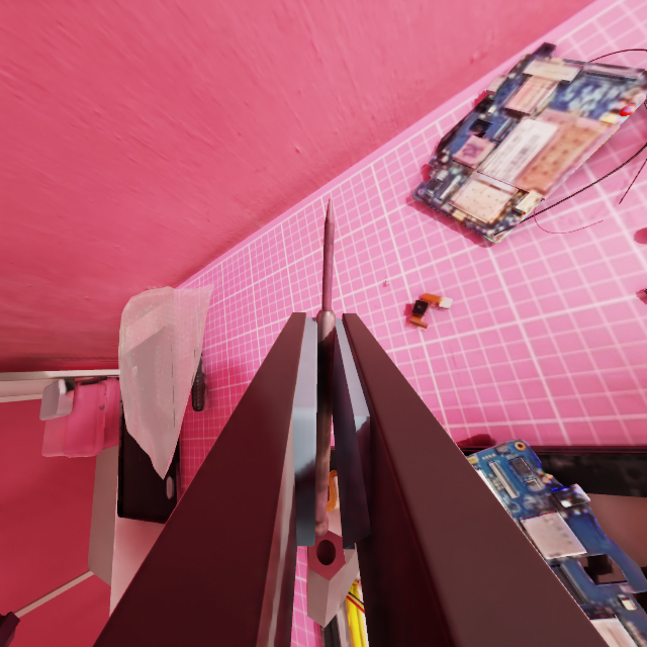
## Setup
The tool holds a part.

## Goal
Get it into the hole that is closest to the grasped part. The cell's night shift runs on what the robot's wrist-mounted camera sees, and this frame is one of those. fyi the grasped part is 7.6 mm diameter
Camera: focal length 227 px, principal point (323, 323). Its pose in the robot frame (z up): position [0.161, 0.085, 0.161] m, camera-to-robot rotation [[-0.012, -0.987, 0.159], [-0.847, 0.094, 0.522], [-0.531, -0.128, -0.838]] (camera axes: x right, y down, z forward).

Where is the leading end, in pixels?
(318, 526)
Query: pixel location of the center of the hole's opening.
(326, 552)
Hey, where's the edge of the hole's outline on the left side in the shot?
(316, 550)
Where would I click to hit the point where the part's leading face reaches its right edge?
(328, 527)
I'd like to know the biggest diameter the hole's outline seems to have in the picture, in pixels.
25
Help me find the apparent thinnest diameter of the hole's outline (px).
19
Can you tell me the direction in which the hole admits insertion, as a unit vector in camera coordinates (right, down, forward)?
[-0.04, 0.93, 0.37]
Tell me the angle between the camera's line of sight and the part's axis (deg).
30
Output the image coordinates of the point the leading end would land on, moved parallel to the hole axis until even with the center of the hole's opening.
(316, 567)
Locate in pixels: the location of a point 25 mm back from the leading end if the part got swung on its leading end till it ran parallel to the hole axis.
(320, 481)
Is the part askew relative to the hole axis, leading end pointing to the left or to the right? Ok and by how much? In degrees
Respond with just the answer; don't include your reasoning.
1° right
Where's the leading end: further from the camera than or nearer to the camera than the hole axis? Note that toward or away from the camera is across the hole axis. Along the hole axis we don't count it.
nearer
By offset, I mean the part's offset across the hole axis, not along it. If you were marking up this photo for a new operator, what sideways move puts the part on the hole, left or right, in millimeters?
Right, 3.9 mm
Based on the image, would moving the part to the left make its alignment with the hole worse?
Yes
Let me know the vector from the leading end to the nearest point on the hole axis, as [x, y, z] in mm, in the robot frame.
[2.3, -1.4, -5.9]
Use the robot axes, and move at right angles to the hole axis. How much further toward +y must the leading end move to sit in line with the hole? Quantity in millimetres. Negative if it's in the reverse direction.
-1.4
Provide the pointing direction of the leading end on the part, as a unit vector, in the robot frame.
[-0.89, 0.28, -0.36]
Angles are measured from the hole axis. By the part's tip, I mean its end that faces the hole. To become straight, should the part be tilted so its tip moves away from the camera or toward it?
It should be tilted so its tip moves away from the camera.
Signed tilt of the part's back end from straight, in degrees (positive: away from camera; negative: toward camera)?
+4°
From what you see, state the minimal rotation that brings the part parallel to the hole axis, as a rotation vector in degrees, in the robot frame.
[0, -3, -3]
